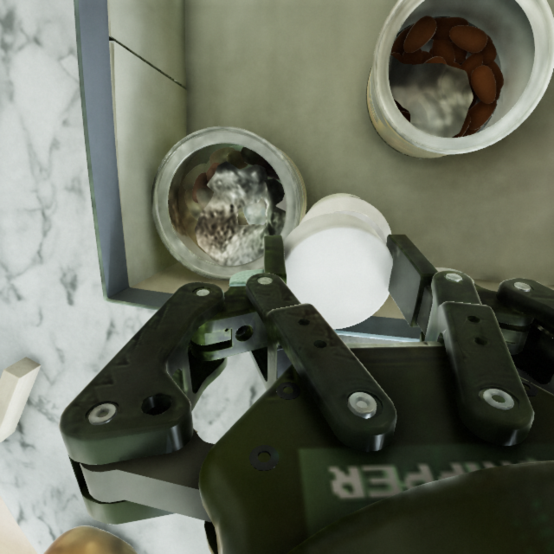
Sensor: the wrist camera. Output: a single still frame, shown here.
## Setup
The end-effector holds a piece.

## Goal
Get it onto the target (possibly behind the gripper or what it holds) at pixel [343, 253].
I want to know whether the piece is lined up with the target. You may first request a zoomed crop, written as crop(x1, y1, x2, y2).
crop(220, 160, 450, 390)
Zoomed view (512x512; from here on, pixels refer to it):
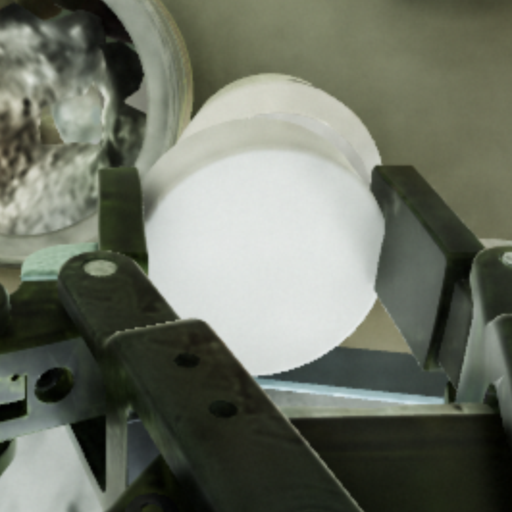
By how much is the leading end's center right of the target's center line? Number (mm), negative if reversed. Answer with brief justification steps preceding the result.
Leading end at (245, 233), target at (275, 207)
Gap along the axis ≈ 19.6 mm
Pushed straight on, it lands at (246, 215)
Its miss has a component of 29.5 px left
Scale that way ≈ 4.69 px/mm
Offset = 29.5 / 4.69 = 6.3 mm
Final answer: -6.3
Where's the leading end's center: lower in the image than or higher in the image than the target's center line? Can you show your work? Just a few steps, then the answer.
Leading end at (245, 233), target at (275, 207)
Gap along the axis ≈ 19.6 mm
Pushed straight on, it lands at (246, 215)
Its miss has a component of 8.1 px down in the image
Scale that way ≈ 4.58 px/mm
Offset = 8.1 / 4.58 = 1.8 mm
Final answer: Lower
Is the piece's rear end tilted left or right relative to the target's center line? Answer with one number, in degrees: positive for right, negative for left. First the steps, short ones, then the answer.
Leading end at (245, 233)
10 mm back along its center line: (254, 256)
If it were straight, that would be at (245, 243)
The difference has a component of 9.4 px right
At about 5.47 px/mm, that's 9.4 / 5.47 = 1.7 mm
Its rear end leans asin(1.7 / 10) = 10° that way, so its leading end points left
Final answer: 10
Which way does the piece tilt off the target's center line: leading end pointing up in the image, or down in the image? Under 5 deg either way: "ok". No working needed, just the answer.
Up
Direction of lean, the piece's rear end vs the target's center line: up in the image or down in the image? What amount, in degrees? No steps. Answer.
Down, 14 deg
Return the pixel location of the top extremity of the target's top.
(279, 110)
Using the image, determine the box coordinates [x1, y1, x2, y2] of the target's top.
[181, 113, 373, 299]
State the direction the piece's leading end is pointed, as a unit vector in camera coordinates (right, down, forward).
[-0.05, -0.45, 0.89]
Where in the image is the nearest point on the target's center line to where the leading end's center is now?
(278, 225)
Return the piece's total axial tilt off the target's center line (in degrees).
17 deg
